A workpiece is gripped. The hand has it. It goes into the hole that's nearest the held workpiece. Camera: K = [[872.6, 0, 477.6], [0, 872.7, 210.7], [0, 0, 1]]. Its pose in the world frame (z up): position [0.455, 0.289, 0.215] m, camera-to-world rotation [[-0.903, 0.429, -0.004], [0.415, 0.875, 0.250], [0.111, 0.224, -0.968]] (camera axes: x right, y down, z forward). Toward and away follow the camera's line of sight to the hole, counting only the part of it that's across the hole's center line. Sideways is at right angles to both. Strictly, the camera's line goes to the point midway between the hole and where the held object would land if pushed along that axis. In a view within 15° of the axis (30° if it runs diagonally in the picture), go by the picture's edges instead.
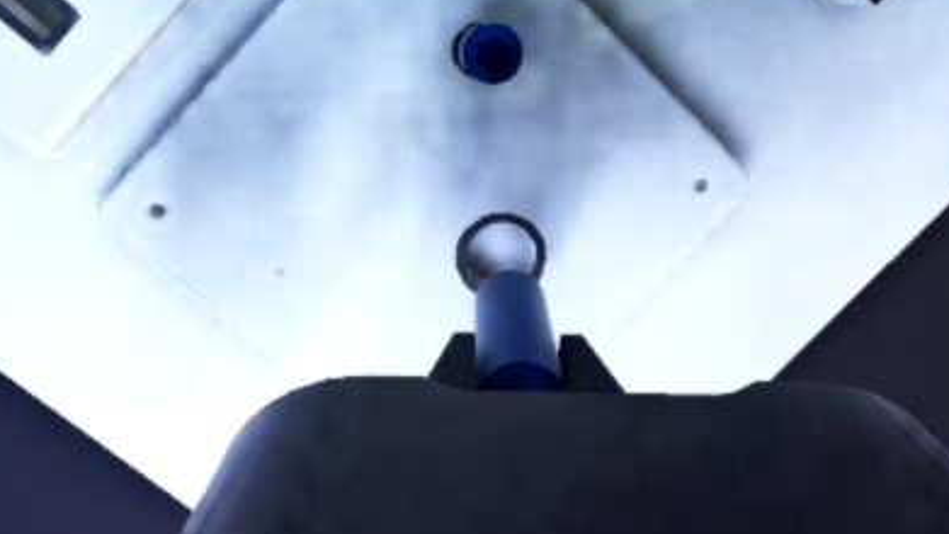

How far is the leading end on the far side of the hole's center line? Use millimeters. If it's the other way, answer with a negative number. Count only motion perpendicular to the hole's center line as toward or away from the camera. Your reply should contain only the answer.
5
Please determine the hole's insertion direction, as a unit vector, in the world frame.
[0.00, 0.00, -1.00]
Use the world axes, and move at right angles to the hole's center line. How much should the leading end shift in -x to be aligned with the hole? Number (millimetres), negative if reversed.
3
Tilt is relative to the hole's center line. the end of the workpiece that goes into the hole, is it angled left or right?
right
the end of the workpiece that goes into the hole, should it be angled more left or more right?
left
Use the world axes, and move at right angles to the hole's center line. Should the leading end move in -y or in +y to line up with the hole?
-y
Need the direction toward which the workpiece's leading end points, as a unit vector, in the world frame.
[-0.11, 0.03, -0.99]
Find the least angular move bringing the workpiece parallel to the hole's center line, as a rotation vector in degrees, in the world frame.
[-2, -7, 0]
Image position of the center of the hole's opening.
(501, 257)
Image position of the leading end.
(510, 303)
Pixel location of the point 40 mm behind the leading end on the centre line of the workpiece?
(516, 381)
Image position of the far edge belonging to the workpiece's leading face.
(524, 333)
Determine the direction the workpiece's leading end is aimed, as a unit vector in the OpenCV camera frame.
[0.00, -0.25, 0.97]
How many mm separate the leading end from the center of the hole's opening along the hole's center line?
16 mm
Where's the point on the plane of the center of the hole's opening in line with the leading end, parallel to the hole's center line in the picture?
(500, 281)
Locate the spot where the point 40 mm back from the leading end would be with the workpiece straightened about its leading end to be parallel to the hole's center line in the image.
(542, 376)
